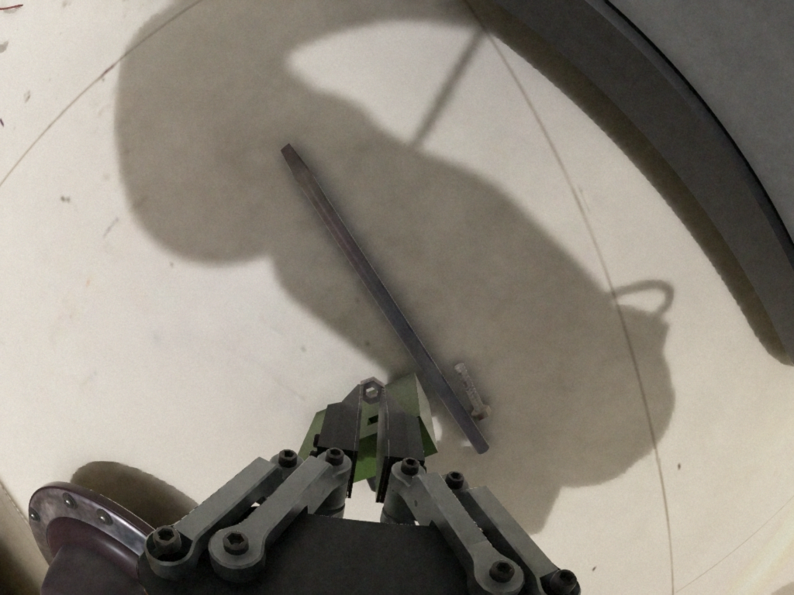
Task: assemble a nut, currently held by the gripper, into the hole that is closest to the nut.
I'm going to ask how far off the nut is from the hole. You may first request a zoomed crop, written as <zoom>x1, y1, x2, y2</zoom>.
<zoom>330, 350, 430, 450</zoom>
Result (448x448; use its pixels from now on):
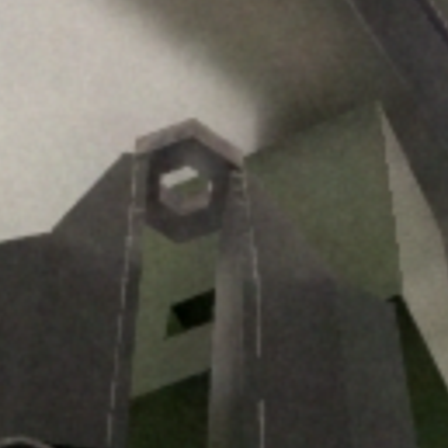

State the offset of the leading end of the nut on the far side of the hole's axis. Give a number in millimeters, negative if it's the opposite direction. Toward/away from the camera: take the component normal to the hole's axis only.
-3

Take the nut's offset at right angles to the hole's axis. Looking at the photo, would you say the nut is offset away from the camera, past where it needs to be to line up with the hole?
No

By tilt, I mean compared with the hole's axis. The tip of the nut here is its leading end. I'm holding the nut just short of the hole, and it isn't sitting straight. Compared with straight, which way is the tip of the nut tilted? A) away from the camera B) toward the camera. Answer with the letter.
A

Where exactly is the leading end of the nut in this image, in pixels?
[206, 224]

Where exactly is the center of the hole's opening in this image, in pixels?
[239, 294]

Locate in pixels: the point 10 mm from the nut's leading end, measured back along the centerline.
[166, 143]

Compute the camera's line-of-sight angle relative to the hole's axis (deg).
67

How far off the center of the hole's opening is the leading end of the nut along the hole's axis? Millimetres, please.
9 mm

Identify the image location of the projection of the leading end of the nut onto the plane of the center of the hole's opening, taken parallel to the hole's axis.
[246, 301]

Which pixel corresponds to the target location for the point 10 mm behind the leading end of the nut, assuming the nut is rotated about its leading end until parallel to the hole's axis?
[163, 140]

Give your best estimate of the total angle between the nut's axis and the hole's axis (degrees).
7
